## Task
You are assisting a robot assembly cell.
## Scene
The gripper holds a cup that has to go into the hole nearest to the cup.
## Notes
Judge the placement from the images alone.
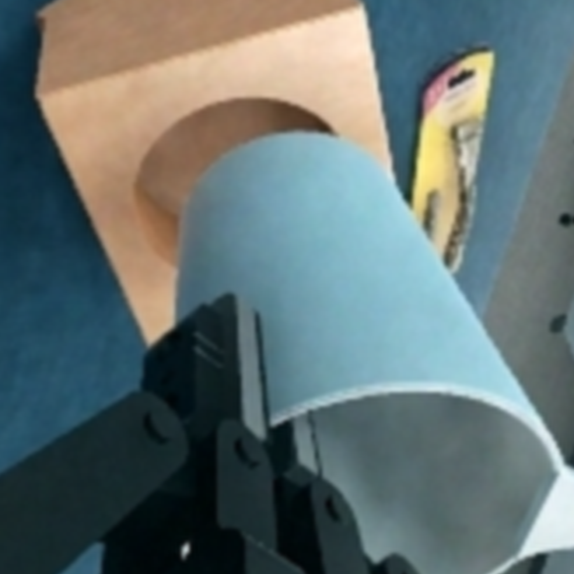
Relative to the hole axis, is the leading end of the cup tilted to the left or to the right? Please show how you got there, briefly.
Leading end at (289, 222)
50 mm back along its center line: (320, 342)
If it were straight, that would be at (327, 339)
The difference has a component of 7.2 px to the left
At about 4.01 px/mm, that's 7.2 / 4.01 = 1.8 mm
Its tail end leans asin(1.8 / 50) = 2° that way, so its leading end points to the right
=> right
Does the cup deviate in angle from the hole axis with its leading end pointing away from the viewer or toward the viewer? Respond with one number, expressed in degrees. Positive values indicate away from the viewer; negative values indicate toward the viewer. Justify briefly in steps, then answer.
If it were straight, the cup would be seen about 38° from end-on
It's seen about 38° from end-on
Its tail end leans 38 - 38 = 0°
=> 0
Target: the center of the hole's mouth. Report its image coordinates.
(246, 196)
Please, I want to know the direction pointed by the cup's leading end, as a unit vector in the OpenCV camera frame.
[-0.17, -0.56, 0.81]
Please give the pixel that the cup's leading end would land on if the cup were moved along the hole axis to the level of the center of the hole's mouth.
(276, 182)
